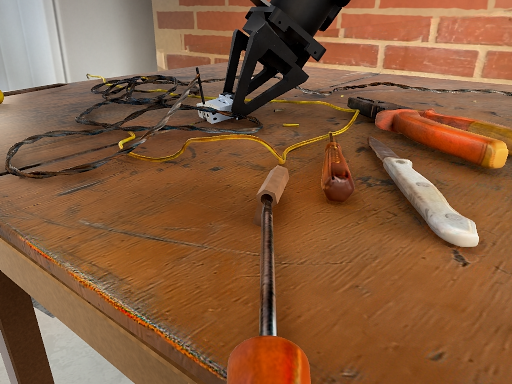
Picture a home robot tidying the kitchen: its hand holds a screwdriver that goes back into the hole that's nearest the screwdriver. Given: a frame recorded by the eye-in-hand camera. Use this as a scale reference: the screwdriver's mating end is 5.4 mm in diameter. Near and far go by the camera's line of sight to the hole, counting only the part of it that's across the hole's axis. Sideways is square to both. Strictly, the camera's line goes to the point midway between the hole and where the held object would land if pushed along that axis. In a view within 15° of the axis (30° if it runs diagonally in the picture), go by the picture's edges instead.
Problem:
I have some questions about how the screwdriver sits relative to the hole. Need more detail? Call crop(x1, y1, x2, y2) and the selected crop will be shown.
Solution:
crop(210, 160, 310, 260)
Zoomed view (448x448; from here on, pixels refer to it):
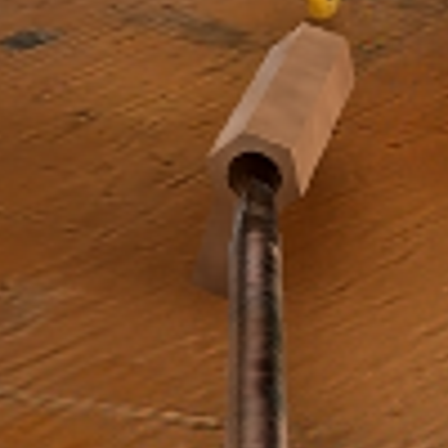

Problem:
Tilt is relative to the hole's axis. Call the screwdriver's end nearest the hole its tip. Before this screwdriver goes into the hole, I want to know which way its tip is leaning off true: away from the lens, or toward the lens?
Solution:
Away from the lens

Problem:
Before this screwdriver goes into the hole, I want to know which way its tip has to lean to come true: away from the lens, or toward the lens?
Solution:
Toward the lens

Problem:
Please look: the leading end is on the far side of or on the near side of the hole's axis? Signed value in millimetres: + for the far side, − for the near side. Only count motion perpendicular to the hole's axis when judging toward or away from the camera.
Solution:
0.1

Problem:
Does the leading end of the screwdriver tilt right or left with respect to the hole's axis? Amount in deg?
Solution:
11° left

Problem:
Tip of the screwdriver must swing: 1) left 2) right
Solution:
2
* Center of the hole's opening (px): (254,177)
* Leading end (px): (254,182)
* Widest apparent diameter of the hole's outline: 57 px
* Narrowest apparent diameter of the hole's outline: 50 px
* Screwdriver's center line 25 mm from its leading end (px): (256,281)
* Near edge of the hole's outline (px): (265,154)
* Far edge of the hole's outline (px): (242,199)
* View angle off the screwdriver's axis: 24°
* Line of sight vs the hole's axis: 28°
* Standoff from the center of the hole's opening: 0.9 mm
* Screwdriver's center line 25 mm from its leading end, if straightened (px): (202,283)
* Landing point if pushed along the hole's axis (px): (256,179)
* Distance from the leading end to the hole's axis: 0.3 mm
